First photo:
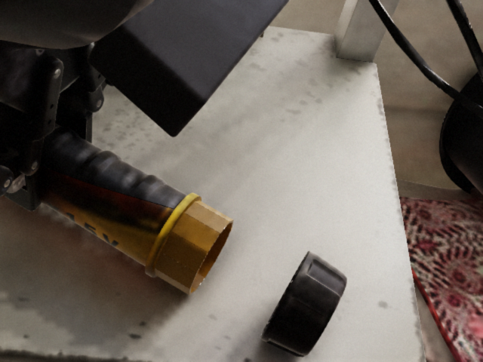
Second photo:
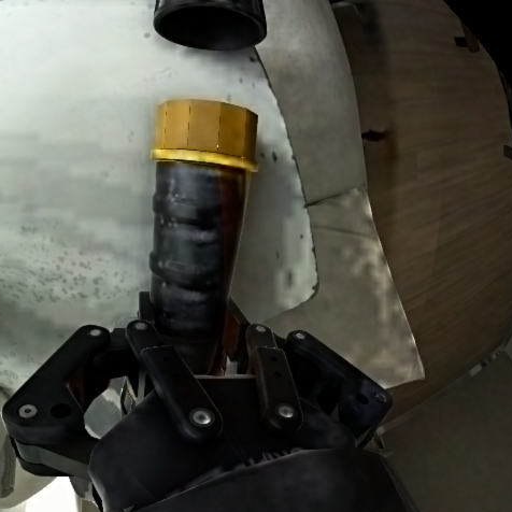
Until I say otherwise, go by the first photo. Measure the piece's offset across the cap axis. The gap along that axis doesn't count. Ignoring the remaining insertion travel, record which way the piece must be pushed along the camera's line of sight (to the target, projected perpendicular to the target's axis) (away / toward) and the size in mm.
Toward, 2.0 mm

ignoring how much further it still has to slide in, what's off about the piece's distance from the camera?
it's too far

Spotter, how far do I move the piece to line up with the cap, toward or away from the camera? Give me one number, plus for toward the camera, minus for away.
+2.0 mm

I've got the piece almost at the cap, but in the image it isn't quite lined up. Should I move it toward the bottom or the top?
top

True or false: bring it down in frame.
False
